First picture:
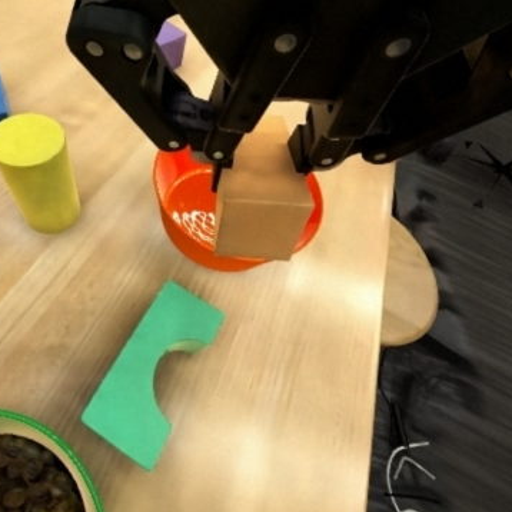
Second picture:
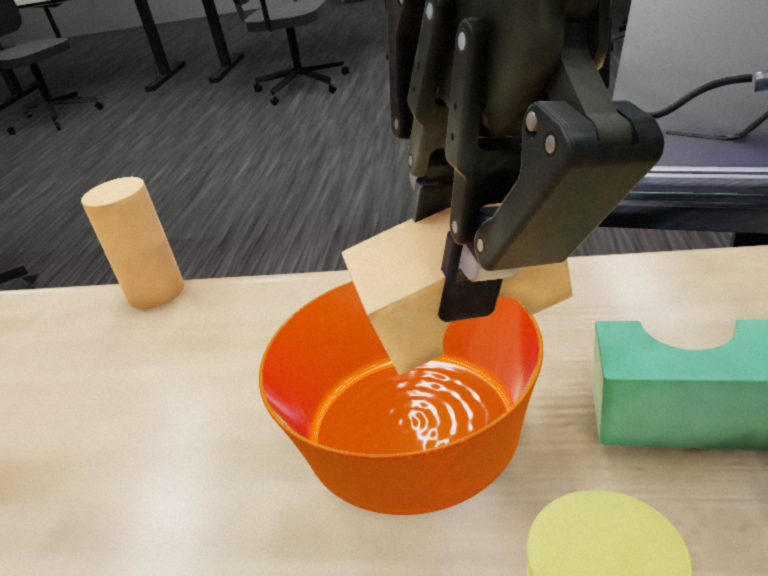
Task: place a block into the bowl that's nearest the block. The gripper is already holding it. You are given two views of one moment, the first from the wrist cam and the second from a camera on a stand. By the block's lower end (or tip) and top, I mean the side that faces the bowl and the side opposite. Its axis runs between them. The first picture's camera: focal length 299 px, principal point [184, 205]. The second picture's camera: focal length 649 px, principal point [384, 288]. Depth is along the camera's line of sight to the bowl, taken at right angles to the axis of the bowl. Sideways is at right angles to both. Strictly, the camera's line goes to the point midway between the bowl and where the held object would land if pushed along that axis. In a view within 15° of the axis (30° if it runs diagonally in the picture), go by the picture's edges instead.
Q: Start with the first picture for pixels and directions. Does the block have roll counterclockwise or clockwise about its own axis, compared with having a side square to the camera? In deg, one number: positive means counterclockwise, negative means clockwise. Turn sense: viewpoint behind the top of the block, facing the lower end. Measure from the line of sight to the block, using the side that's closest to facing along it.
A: 14
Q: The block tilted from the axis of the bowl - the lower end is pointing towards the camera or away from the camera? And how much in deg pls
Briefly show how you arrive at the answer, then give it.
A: Lower end at [244, 206]
30 mm back along its center line: [255, 165]
If it were straight, that would be at [265, 174]
The difference has a component of 4.6 px away from the camera
At about 1.38 px/mm, that's 4.6 / 1.38 = 3.3 mm
Its top leans asin(3.3 / 30) = 6° that way, so its lower end points towards the camera
Answer: towards, 6°
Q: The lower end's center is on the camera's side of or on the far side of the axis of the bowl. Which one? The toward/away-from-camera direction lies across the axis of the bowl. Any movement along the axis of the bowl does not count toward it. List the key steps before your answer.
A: The first picture: lower end at [244, 206], bowl at [240, 179]
The second picture: lower end at [468, 305], bowl at [397, 347]
Let g be the gap along the axis, d the offset away from the first picture's camera, and s the offset to the right in the first picture
s ≈ 10.7 mm
In the first picture it looks -12.7 mm out along the axis: 0.69 g + 0.73 d - 0.03 s = -12.7
In the second picture it looks 31.7 mm across the axis (right is positive): -0.96 d + 0.27 s = 31.7
Solving: g = 13.8 mm, d = -30.0 mm
Answer: camera's side
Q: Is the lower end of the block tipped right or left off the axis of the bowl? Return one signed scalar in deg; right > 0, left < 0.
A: 13
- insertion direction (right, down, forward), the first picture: [-0.18, 0.54, 0.82]
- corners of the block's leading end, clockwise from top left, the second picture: [372, 313], [530, 241], [573, 296], [399, 375]
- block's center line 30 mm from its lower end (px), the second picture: [452, 255]
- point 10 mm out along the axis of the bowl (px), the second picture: [394, 328]
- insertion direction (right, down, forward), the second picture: [0.15, 0.82, 0.56]
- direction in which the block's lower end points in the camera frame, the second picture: [0.29, 0.66, 0.70]
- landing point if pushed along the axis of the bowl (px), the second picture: [470, 330]
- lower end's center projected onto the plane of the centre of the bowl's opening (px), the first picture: [237, 217]
